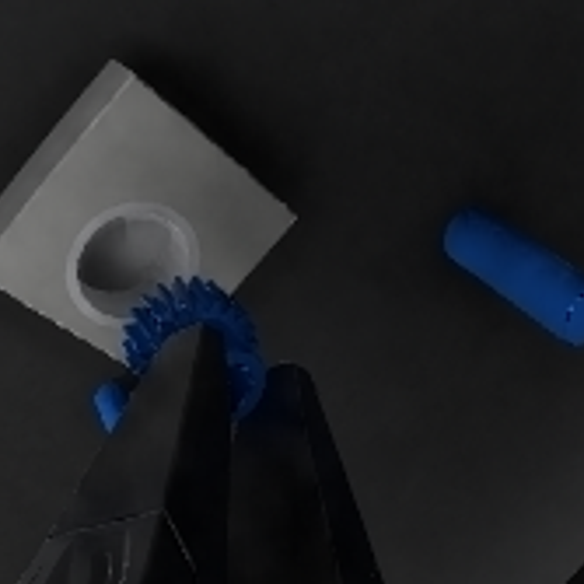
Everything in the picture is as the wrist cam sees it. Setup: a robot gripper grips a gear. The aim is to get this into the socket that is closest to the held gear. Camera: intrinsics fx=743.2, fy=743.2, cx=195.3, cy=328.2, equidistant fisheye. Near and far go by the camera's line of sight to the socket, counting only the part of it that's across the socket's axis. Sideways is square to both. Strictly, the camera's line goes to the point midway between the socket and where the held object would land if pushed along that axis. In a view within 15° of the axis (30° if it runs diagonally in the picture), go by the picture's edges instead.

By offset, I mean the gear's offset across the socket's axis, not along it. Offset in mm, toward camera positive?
-5.2 mm
